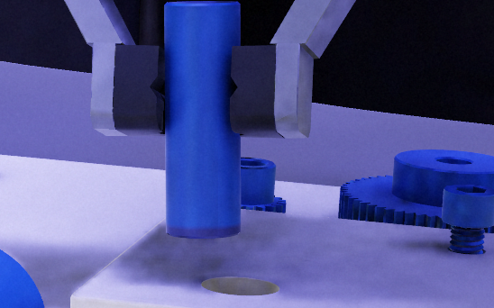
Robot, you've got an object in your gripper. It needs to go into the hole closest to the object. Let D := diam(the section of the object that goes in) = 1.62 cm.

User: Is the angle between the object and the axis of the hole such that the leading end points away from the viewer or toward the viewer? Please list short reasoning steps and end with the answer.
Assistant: If it were straight, the object would be seen about 78° from end-on
It's seen about 82° from end-on
Its top leans 82 - 78 = 4° away from the viewer, so its leading end points toward the viewer
Final answer: Toward
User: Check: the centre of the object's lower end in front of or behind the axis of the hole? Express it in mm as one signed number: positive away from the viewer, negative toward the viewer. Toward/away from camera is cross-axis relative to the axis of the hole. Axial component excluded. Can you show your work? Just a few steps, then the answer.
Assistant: Leading end at (203, 233), hole at (240, 285)
Gap along the axis ≈ 11.3 mm
Pushed straight in, it lands at (200, 284)
Its miss has a component of 1.3 px toward the viewer
Scale that way ≈ 1.09 px/mm
Offset = 1.3 / 1.09 = 1.2 mm
Final answer: -1.2
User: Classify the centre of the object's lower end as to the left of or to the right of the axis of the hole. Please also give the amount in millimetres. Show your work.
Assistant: Leading end at (203, 233), hole at (240, 285)
Gap along the axis ≈ 11.3 mm
Pushed straight in, it lands at (200, 284)
Its miss has a component of 39.8 px to the left
Scale that way ≈ 4.62 px/mm
Offset = 39.8 / 4.62 = 8.6 mm
Final answer: Left, 8.6 mm
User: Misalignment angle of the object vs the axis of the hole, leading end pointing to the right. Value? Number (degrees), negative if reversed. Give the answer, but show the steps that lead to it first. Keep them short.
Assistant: Leading end at (203, 233)
30 mm back along its center line: (201, 95)
If it were straight, that would be at (211, 96)
The difference has a component of 9.5 px to the left
At about 4.69 px/mm, that's 9.5 / 4.69 = 2.0 mm
Its top leans asin(2.0 / 30) = 4° that way, so its leading end points to the right
Final answer: 4
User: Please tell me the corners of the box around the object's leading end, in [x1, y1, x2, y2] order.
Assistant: [166, 228, 240, 239]
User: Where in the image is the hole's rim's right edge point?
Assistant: (279, 288)
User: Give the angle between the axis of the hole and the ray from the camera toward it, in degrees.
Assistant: 76°
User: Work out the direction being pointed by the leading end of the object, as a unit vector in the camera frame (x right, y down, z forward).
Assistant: [0.01, 0.99, 0.11]
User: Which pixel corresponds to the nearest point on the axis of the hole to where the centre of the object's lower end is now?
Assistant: (243, 235)
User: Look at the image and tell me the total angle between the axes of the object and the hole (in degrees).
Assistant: 6°
